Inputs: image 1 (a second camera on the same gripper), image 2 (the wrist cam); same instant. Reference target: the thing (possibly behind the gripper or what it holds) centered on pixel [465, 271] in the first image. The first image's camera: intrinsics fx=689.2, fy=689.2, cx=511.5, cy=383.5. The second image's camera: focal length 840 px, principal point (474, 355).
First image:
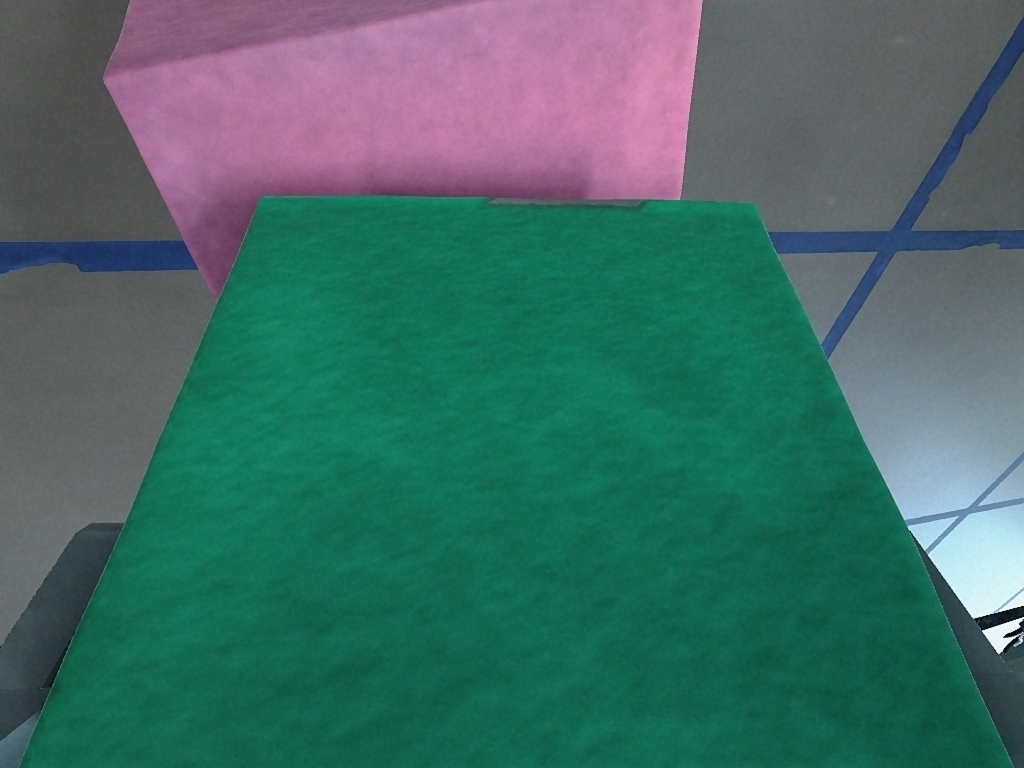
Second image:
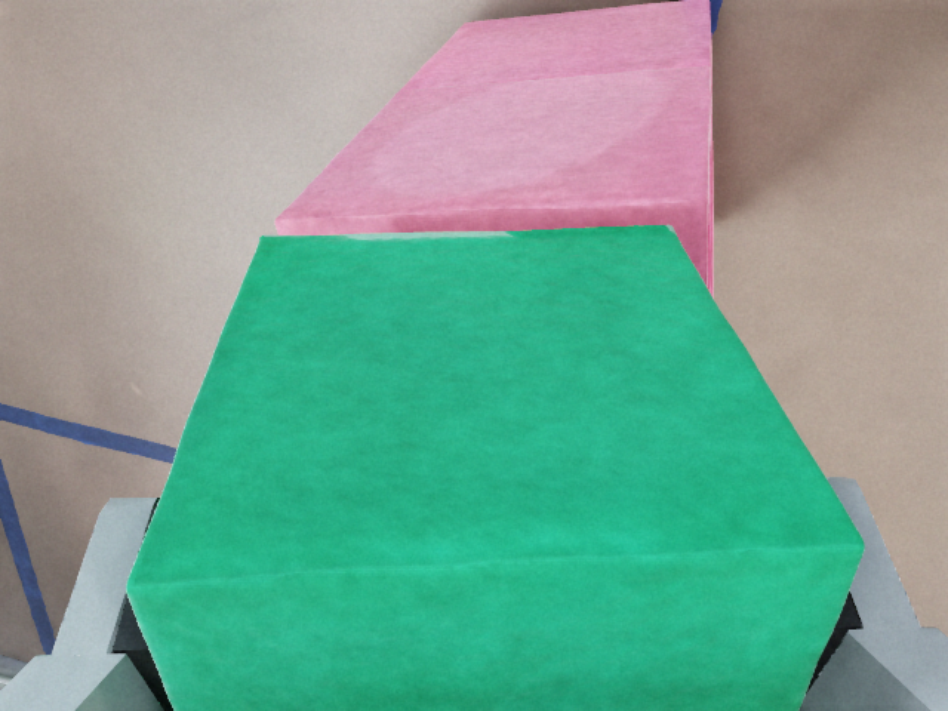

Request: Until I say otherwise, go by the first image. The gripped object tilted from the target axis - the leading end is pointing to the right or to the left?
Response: right
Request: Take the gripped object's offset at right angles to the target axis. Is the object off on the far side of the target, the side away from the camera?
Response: Yes
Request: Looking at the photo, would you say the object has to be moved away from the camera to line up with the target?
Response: No
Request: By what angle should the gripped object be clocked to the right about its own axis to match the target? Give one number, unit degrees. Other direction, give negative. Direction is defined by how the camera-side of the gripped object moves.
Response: -7.3
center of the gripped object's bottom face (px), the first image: (505, 391)
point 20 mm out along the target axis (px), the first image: (512, 382)
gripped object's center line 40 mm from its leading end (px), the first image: (526, 764)
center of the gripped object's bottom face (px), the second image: (469, 411)
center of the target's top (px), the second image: (501, 396)
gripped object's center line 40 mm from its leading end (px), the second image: (473, 685)
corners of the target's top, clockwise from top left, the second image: (268, 216), (709, 200), (705, 553), (362, 528)
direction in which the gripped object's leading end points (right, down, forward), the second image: [-0.01, -0.56, 0.83]
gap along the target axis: 13.7 mm
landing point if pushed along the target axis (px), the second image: (492, 351)
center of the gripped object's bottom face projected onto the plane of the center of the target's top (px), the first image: (476, 319)
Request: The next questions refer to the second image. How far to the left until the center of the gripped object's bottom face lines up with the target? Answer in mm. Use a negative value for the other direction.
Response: -3.4
